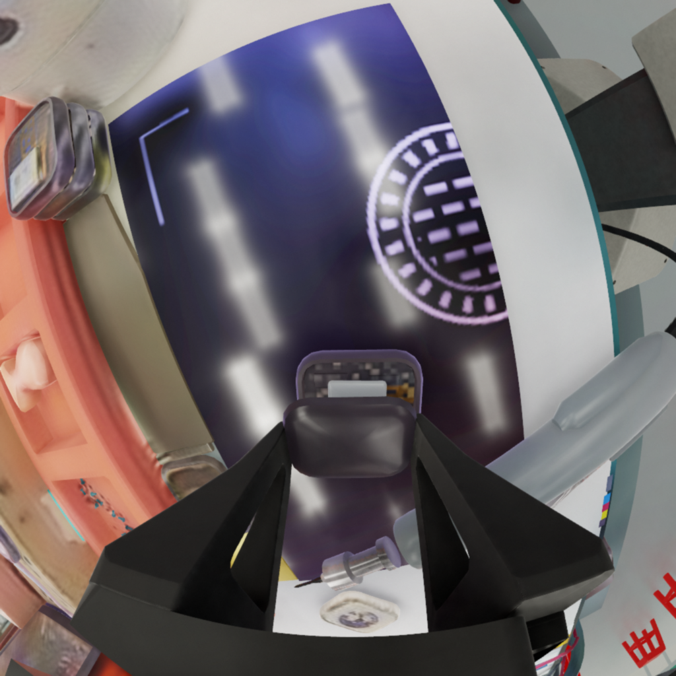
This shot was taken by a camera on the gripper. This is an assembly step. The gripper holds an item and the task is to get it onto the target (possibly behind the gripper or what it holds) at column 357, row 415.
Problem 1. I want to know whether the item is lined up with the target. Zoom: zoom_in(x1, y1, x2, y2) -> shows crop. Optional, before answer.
zoom_in(270, 320, 470, 520)
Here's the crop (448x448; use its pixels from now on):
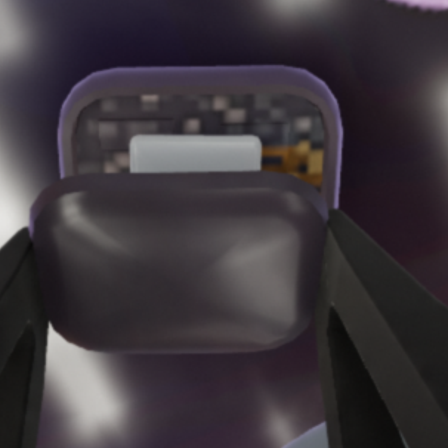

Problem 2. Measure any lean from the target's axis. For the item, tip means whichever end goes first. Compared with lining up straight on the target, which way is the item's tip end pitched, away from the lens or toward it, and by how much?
Toward the lens, 12.8°

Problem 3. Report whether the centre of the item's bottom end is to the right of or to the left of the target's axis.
left

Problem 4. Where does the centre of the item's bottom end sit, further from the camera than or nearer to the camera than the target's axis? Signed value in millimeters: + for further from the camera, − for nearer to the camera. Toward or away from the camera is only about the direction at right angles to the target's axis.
5

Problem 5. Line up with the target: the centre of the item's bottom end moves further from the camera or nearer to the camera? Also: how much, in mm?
nearer, 5 mm

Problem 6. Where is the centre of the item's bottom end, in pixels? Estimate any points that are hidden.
(179, 264)

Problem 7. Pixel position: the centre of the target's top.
(195, 212)

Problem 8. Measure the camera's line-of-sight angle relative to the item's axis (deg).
44.0°

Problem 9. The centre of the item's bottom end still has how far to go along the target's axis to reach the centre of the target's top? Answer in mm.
8 mm

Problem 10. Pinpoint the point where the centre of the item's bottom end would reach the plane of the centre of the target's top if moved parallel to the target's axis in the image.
(180, 239)

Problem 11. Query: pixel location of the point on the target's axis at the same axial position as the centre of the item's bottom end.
(194, 236)
